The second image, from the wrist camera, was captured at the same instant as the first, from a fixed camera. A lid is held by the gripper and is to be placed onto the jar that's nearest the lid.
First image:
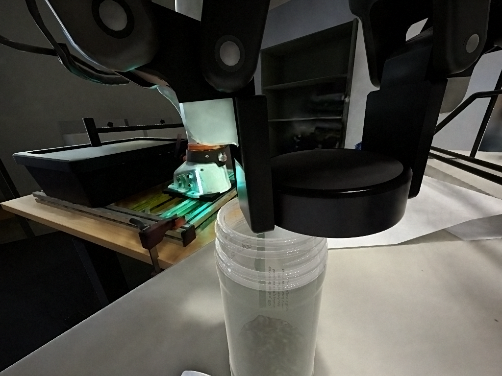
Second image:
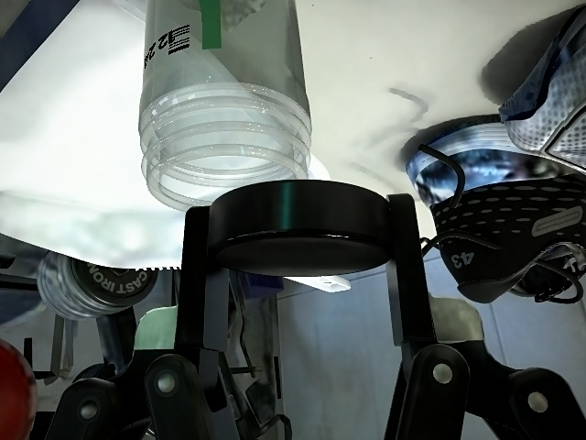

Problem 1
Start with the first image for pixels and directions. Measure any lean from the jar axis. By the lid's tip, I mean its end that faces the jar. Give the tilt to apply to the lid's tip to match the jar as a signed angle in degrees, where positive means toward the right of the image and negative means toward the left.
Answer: -4°
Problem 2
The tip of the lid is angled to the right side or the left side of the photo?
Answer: It is angled to the right side.
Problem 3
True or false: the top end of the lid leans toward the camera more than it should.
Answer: True
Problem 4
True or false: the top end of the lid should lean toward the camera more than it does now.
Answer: False
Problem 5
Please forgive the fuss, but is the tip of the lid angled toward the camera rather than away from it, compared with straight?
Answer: No
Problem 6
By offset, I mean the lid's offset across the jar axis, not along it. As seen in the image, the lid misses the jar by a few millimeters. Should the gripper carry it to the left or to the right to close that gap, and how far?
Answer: To the left, 20 mm
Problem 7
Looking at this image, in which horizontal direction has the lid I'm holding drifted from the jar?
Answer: To the right.
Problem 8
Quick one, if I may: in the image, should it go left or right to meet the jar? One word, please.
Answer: left
